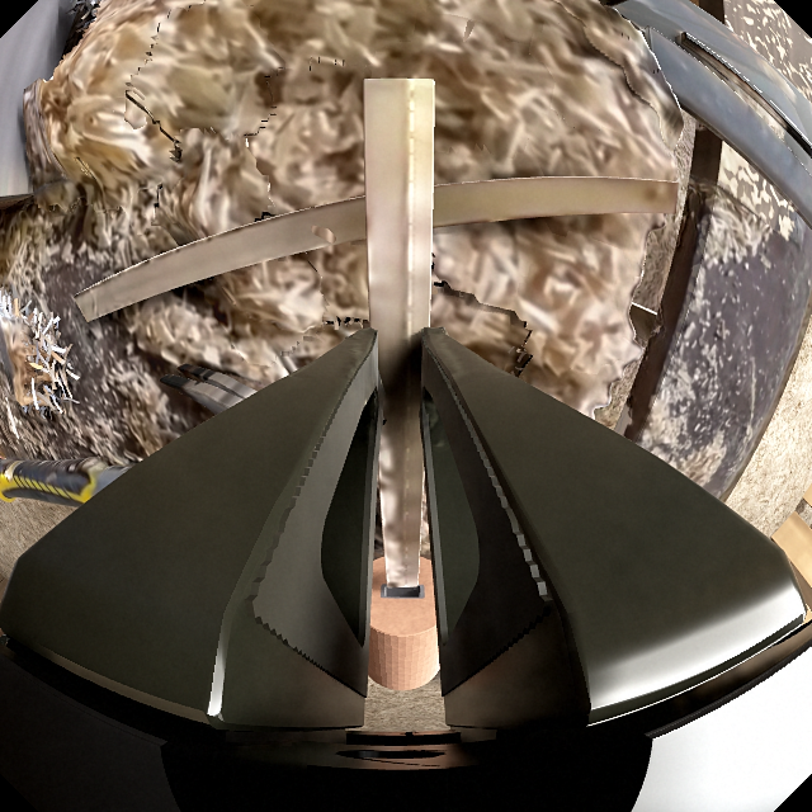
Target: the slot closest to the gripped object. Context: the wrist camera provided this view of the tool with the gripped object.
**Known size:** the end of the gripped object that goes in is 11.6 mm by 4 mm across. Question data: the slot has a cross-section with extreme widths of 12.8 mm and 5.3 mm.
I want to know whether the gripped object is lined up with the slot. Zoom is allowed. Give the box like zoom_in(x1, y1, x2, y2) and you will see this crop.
zoom_in(340, 520, 470, 650)
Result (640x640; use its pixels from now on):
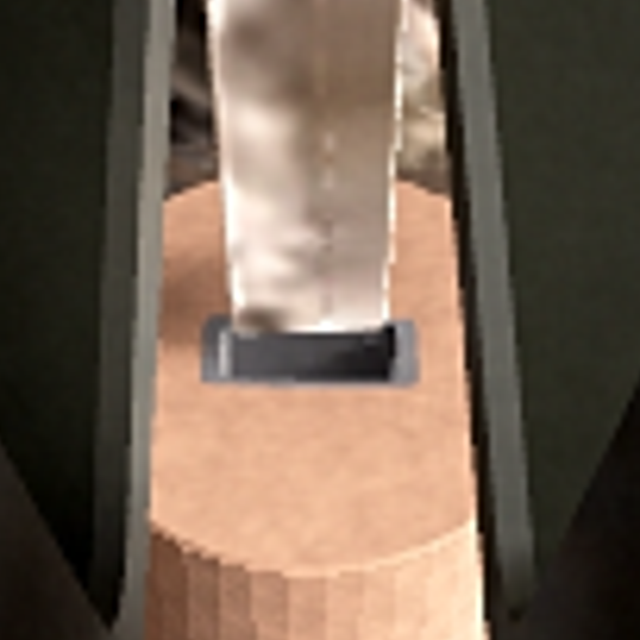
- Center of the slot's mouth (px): (309, 351)
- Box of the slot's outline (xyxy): [220, 322, 398, 380]
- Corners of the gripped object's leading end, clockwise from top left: (232, 294), (383, 291), (386, 335), (231, 338)
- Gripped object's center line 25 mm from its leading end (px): (304, 73)
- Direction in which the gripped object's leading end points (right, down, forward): [0.00, 0.90, 0.44]
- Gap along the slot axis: 7.0 mm
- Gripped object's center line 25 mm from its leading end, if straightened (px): (312, 74)
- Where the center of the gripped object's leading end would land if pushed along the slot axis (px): (307, 370)
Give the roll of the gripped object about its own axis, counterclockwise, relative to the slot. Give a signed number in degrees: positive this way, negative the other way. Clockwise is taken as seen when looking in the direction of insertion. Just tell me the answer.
+1
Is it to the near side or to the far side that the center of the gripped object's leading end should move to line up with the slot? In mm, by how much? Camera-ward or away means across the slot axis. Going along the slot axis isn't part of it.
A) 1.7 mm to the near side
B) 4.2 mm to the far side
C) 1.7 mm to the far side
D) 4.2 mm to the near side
C
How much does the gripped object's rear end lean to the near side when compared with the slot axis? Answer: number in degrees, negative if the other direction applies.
0
